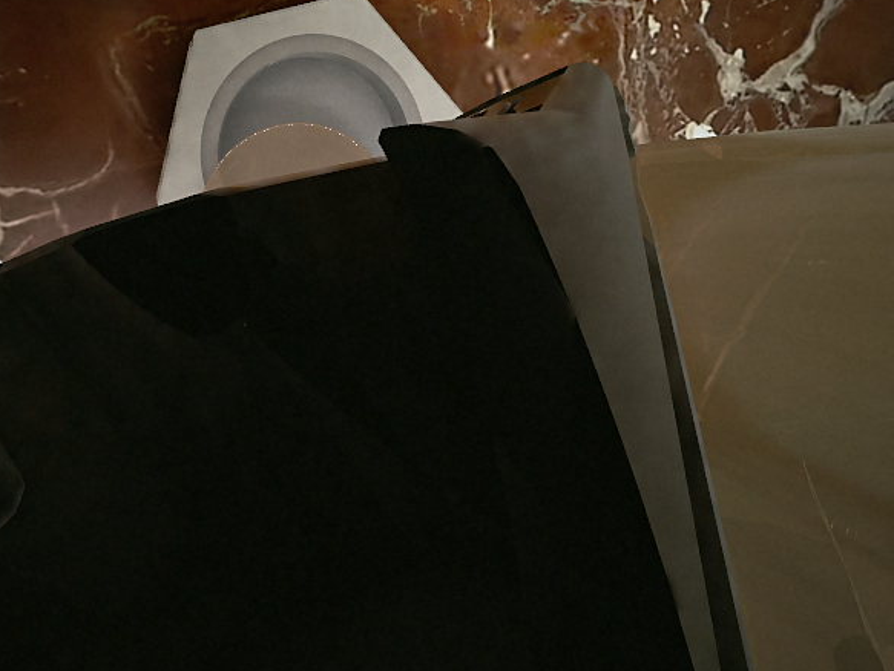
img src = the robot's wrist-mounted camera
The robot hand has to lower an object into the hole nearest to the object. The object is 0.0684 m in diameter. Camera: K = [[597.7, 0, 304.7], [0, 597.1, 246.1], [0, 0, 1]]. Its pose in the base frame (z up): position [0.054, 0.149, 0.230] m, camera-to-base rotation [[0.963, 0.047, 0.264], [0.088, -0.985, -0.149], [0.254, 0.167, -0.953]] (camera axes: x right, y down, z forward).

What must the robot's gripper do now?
Shift the object 24 mm toward the top of the picture and 1 mm to the far side. Then push it straight in.

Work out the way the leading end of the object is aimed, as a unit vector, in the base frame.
[0.02, -0.01, -1.00]

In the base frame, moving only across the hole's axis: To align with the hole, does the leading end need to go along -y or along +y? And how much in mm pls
+y, 24 mm

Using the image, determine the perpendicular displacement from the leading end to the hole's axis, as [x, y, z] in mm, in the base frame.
[6.2, 23.7, 0.0]
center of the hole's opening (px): (318, 156)
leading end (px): (299, 224)
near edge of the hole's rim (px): (221, 125)
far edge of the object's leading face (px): (389, 249)
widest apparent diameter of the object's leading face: 201 px
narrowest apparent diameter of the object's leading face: 194 px
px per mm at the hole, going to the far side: 2.8
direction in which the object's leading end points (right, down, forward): [-0.23, -0.16, 0.96]
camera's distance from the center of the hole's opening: 20.9 cm
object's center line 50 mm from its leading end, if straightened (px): (346, 250)
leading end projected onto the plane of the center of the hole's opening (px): (295, 222)
